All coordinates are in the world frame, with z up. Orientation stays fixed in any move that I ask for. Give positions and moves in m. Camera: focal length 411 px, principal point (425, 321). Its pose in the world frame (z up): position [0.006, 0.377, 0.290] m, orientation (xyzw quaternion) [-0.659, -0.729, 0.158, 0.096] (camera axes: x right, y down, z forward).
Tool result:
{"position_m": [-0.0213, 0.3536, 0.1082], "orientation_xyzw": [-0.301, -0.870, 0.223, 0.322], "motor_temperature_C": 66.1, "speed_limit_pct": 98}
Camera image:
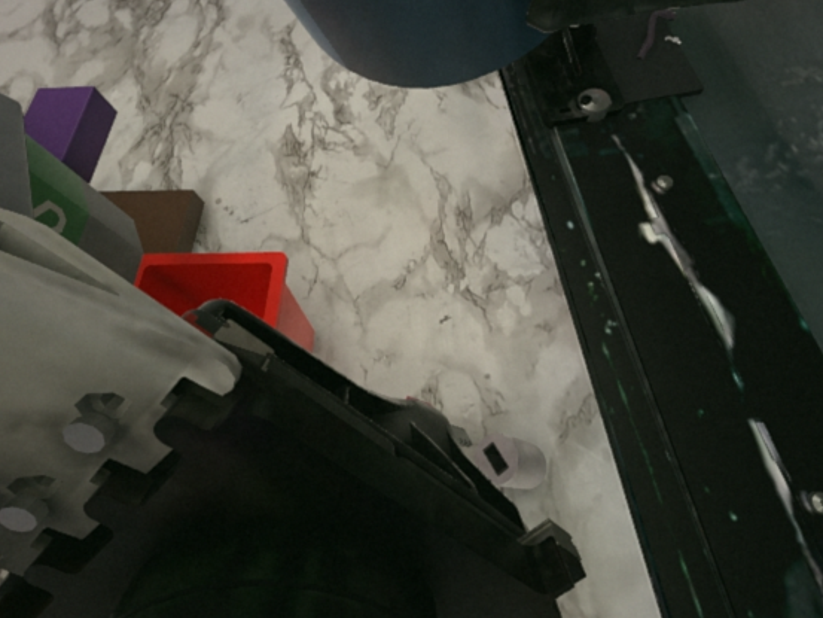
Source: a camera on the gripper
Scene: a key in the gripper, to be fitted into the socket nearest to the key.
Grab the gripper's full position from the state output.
[-0.0213, 0.3536, 0.1082]
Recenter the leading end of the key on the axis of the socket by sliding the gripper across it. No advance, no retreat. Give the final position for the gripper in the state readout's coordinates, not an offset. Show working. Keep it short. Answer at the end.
Now at [-0.0213, 0.3536, 0.1082]
Move by [0.0069, 0.0003, 0.0002]
x: -0.0213 + 0.0069 = -0.0144
y: 0.3536 + 0.0003 = 0.3539
z: 0.1082 + 0.0002 = 0.1084
So: [-0.0144, 0.3539, 0.1084]
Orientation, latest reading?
[-0.301, -0.870, 0.223, 0.322]
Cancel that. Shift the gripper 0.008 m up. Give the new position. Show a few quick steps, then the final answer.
Now at [-0.0213, 0.3536, 0.1082]
Move by [0.0000, 0.0000, 0.0080]
x: -0.0213 + 0.0000 = -0.0213
y: 0.3536 + 0.0000 = 0.3536
z: 0.1082 + 0.0080 = 0.1162
So: [-0.0213, 0.3536, 0.1162]
